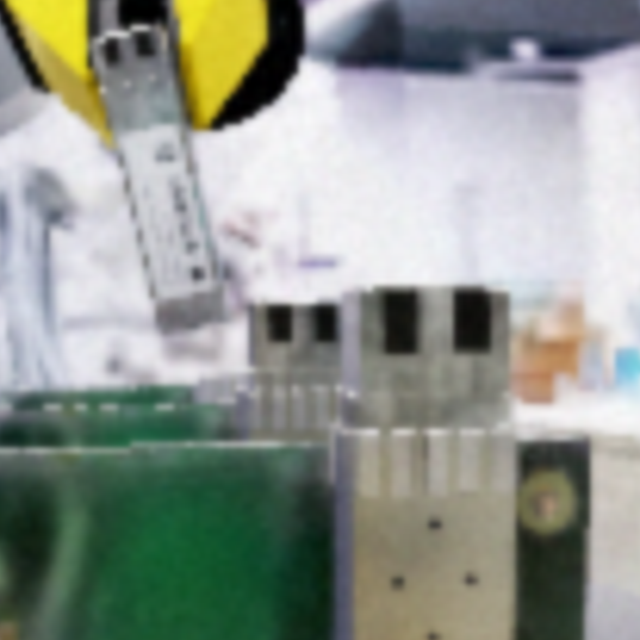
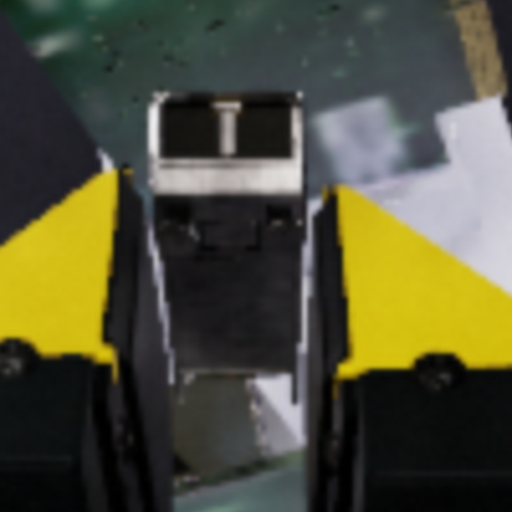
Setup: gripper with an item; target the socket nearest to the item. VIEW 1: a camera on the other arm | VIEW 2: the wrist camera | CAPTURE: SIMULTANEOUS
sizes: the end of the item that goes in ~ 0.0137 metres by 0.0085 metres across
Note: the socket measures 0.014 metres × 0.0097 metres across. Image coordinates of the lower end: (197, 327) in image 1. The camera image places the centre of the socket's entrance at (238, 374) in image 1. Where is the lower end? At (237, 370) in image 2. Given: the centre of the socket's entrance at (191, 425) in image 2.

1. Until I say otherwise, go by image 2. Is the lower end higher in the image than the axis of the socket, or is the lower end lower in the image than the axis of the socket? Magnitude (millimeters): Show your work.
Lower end at (237, 370), socket at (191, 425)
Gap along the axis ≈ 9.1 mm
Pushed straight in, it lands at (253, 391)
Its miss has a component of 29.4 px toward the top of the picture
Scale that way ≈ 8.99 px/mm
Offset = 29.4 / 8.99 = 3.3 mm
Final answer: 3.3 mm higher

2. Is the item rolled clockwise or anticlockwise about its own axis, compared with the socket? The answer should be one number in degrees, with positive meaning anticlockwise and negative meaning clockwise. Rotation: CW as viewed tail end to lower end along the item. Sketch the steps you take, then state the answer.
Across its lower end, its midline runs from (175, 369) to (300, 370)
Matched to the socket, that would run from (176, 382) to (298, 357)
So it's rolled about 12° clockwise
Final answer: -12

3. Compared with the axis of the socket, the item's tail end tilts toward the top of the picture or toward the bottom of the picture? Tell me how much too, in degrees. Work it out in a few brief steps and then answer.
Lower end at (237, 370)
50 mm back along its center line: (228, 168)
If it were straight, that would be at (125, 220)
The difference has a component of 46.6 px toward the top of the picture
At about 10.68 px/mm, that's 46.6 / 10.68 = 4.4 mm
Its tail end leans asin(4.4 / 50) = 5° that way, so its lower end points toward the bottom of the picture
Final answer: 5° up

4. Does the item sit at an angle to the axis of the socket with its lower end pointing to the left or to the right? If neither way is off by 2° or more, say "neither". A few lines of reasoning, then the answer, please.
Lower end at (237, 370)
50 mm back along its center line: (228, 168)
If it were straight, that would be at (125, 220)
The difference has a component of 101.8 px to the right
At about 10.86 px/mm, that's 101.8 / 10.86 = 9.4 mm
Its tail end leans asin(9.4 / 50) = 11° that way, so its lower end points to the left
Final answer: Left
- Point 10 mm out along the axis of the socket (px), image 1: (237, 321)
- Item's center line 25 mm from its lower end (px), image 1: (167, 197)
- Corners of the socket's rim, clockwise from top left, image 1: (199, 374), (271, 372), (278, 374), (204, 375)
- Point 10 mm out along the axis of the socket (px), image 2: (171, 402)
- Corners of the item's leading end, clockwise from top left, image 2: (175, 332), (299, 332), (301, 408), (174, 407)
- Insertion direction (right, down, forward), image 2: [0.25, 0.52, 0.82]
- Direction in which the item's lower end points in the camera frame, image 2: [0.06, 0.61, 0.79]
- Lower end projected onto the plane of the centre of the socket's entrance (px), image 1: (198, 375)
